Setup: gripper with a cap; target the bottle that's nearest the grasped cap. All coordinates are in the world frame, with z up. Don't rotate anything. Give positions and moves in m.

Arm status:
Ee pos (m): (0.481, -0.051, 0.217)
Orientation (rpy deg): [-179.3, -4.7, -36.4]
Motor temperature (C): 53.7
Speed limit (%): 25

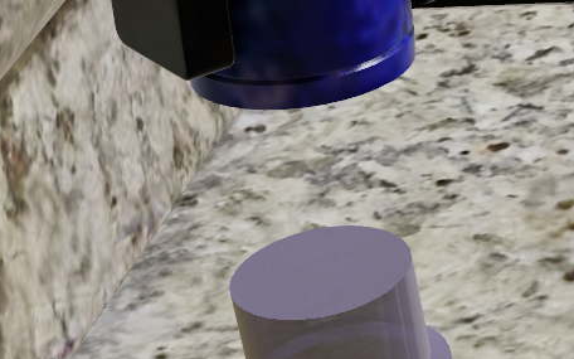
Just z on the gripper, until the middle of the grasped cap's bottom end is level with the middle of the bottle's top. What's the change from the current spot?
(0.000, 0.000, -0.033)

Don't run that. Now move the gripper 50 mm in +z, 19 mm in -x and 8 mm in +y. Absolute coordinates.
(0.462, -0.043, 0.267)
